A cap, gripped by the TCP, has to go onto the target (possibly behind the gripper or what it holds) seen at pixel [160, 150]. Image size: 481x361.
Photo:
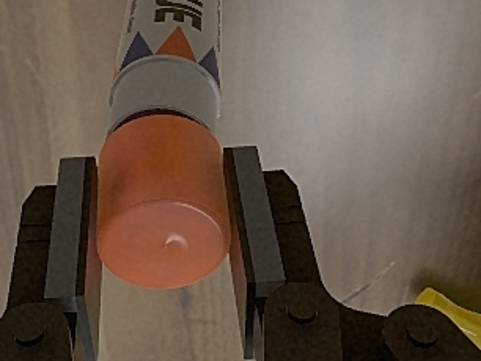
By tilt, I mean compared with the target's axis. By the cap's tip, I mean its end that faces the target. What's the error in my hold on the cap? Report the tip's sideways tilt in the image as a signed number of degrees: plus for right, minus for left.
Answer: -5.1°
